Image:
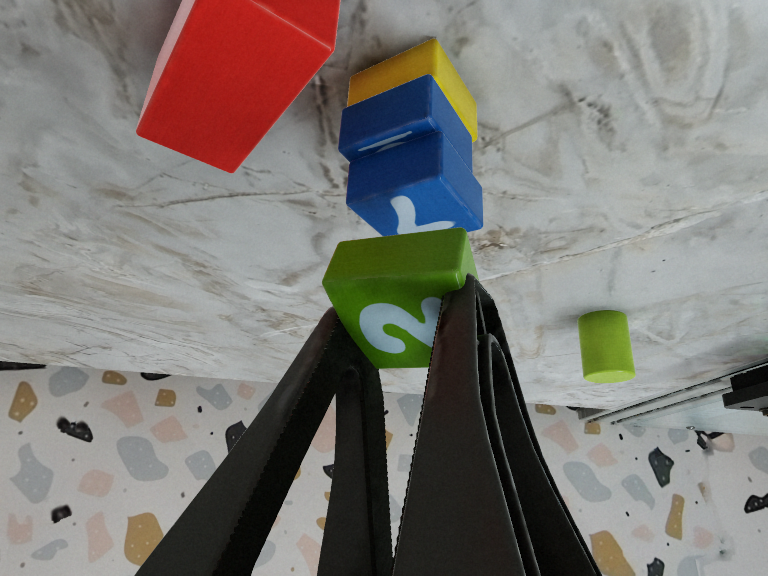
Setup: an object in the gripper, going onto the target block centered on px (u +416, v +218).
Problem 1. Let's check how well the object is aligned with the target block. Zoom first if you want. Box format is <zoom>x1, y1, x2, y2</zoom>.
<zoom>230, 0, 610, 380</zoom>
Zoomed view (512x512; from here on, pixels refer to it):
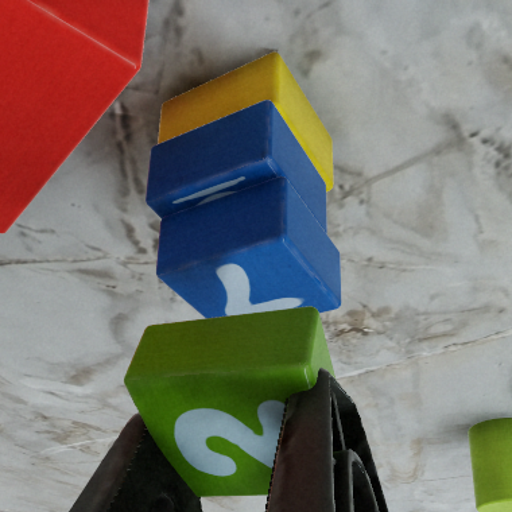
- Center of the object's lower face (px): (251, 379)
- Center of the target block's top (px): (251, 294)
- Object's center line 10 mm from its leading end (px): (240, 422)
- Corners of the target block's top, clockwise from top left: (152, 277), (283, 236), (344, 309), (226, 338)
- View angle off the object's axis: 45°
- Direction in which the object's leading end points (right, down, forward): [0.21, -0.69, 0.69]
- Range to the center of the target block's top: 14.2 cm
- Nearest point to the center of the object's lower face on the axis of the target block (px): (248, 408)
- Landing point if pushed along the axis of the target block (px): (254, 257)

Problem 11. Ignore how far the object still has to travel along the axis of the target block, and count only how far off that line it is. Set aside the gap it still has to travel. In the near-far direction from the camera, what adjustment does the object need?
Move it farther from the camera.

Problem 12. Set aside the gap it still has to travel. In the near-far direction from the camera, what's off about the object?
It's too near the camera.

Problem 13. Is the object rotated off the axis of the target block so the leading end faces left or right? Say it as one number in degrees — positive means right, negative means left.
9

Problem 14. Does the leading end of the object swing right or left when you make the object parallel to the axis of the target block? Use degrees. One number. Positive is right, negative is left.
-9

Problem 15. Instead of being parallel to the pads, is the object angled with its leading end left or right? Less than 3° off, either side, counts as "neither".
neither

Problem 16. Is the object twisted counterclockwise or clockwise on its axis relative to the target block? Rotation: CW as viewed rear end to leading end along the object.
Clockwise

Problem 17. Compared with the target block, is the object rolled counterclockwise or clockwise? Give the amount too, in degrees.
Clockwise, 11°

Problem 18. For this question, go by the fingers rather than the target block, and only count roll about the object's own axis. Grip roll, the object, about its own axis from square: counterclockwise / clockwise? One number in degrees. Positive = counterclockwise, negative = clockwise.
-11

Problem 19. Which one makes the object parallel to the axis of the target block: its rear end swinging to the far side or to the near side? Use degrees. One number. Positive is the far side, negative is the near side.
22

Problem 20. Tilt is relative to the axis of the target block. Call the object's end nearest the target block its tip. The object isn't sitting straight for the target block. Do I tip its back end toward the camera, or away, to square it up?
Away
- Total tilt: 23°
